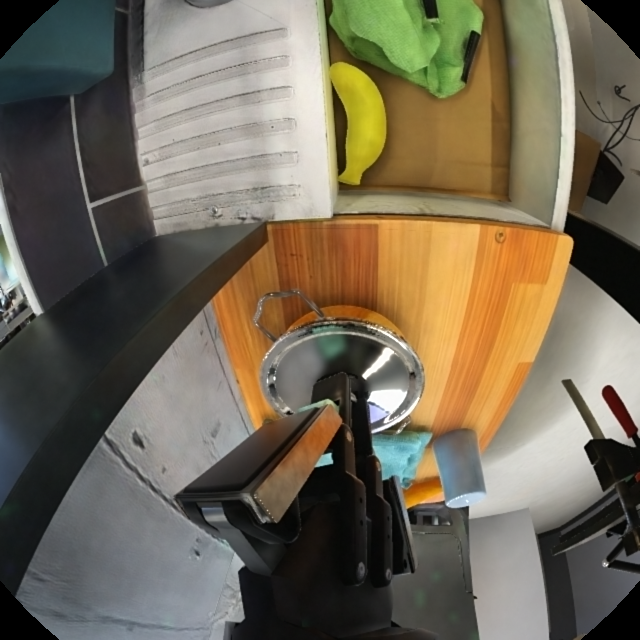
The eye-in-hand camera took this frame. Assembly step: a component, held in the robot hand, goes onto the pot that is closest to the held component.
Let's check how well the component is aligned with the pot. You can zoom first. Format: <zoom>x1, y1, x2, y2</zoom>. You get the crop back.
<zoom>140, 220, 470, 550</zoom>
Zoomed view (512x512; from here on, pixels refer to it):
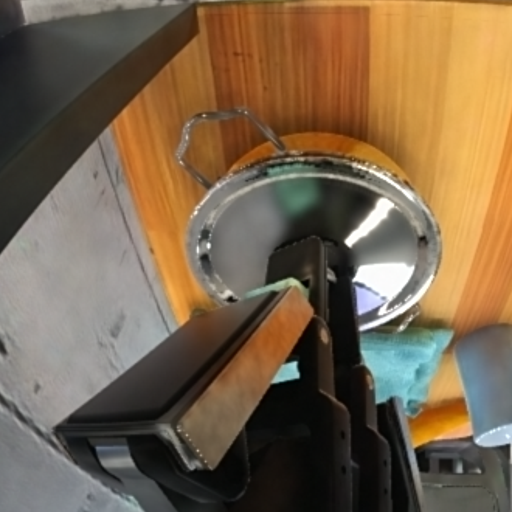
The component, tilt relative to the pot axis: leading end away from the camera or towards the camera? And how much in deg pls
0 degrees
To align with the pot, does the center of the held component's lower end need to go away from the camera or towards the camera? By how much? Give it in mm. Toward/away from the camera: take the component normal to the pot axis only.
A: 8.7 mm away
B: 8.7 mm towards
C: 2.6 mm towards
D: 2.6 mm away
D
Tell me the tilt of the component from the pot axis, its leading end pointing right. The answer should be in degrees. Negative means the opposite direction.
-1
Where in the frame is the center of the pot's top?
x=314, y=258
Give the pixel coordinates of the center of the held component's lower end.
x=312, y=260
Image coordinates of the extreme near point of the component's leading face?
x=318, y=170
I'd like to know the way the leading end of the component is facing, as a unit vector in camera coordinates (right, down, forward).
[0.09, -0.55, 0.83]
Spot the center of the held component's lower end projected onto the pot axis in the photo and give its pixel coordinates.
x=313, y=264
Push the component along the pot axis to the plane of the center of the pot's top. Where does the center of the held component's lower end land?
x=313, y=253
